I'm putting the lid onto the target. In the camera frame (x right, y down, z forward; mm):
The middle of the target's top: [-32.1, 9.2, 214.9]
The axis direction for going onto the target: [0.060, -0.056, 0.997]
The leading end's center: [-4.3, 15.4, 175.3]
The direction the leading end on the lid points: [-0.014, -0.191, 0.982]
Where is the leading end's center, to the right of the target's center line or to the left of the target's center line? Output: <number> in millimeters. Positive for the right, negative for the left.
30.1
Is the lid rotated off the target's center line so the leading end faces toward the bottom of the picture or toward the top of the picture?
up
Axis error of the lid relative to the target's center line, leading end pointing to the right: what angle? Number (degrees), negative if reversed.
-4
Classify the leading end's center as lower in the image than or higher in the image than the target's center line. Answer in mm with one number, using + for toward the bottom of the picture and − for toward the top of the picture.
4.0
